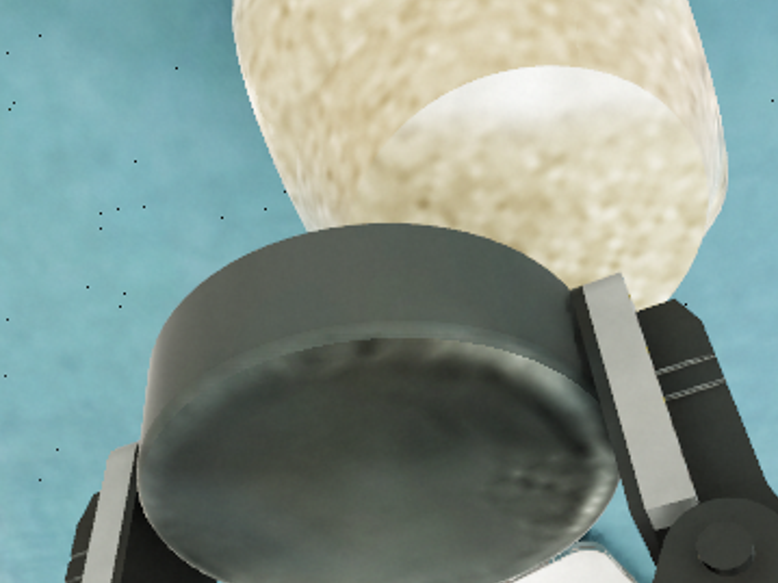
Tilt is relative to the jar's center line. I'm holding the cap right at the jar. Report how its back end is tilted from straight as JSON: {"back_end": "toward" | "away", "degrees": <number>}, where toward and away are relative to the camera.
{"back_end": "away", "degrees": 9}
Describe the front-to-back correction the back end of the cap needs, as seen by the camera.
Leaning toward the camera
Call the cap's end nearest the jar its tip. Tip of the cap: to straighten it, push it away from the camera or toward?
Away
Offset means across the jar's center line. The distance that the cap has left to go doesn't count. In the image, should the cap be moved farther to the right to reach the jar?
Yes
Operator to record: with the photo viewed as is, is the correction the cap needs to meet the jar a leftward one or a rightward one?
Rightward
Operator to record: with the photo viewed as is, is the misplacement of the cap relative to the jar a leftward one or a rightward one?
Leftward
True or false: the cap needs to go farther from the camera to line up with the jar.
False
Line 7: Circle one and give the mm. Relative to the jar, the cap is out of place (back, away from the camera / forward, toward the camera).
Back, away from the camera, 10.6 mm
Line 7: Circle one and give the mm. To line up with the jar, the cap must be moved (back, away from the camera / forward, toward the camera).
Forward, toward the camera, 10.6 mm
